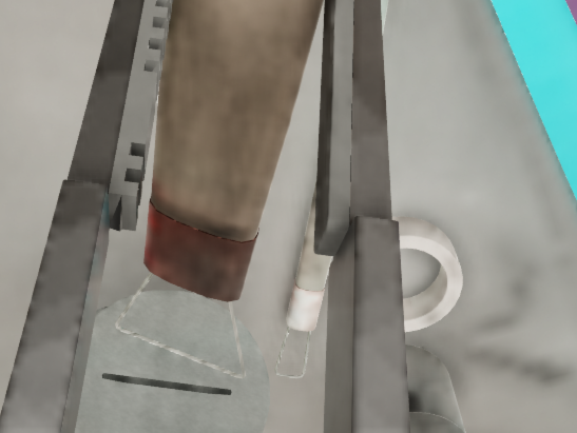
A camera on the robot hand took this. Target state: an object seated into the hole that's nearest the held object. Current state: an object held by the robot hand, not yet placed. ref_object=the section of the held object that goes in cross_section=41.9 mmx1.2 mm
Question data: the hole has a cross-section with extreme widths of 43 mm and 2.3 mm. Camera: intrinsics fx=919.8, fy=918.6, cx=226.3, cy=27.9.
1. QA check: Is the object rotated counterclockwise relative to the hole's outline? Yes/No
No
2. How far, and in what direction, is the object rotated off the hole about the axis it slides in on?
15 degrees clockwise
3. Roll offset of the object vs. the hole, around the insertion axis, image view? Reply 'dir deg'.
cw 15
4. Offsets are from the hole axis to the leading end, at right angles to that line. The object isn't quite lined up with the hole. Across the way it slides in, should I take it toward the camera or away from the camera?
away
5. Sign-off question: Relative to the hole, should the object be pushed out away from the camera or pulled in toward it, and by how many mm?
Out away from the camera, 4.3 mm
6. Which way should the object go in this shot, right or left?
It should go left.
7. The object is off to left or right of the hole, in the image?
Right
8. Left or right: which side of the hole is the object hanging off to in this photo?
right
